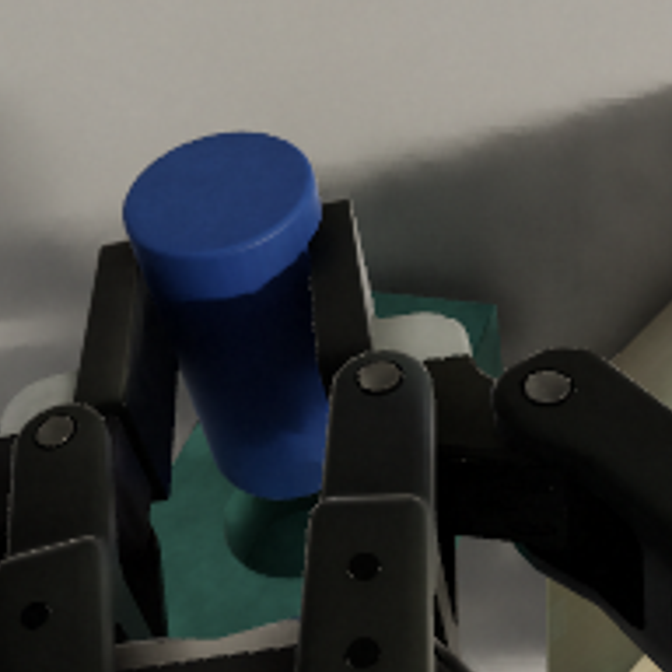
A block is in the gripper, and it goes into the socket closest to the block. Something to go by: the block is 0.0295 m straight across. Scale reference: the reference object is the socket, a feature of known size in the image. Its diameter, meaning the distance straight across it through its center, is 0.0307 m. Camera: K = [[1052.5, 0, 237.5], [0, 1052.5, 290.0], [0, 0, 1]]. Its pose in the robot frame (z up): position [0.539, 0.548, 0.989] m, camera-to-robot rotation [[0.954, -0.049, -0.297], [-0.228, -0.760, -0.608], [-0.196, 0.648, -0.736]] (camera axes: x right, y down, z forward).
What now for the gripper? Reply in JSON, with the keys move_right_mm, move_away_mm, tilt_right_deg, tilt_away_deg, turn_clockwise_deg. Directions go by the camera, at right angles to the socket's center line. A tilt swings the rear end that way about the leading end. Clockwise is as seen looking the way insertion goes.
{"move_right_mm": -2.8, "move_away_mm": -0.1, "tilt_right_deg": 0, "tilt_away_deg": 5, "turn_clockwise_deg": 0}
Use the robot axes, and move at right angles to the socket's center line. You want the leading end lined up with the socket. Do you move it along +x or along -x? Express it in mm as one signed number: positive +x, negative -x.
-2.6
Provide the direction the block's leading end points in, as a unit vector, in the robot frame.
[-0.03, -1.00, -0.08]
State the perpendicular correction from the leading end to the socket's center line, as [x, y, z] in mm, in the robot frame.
[-2.6, 0.0, 1.1]
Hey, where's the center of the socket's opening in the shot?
(297, 513)
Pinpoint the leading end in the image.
(289, 435)
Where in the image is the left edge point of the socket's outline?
(223, 535)
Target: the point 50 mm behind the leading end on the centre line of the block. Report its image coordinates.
(230, 237)
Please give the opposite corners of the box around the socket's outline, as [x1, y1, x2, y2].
[222, 455, 373, 578]
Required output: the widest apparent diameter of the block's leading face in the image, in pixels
157 px
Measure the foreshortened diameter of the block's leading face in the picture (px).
123 px
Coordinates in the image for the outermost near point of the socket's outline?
(315, 574)
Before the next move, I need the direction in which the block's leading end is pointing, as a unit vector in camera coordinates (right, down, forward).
[0.21, 0.71, 0.67]
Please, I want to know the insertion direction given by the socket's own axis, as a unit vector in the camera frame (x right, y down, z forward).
[0.23, 0.76, 0.61]
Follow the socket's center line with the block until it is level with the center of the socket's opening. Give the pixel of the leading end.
(310, 509)
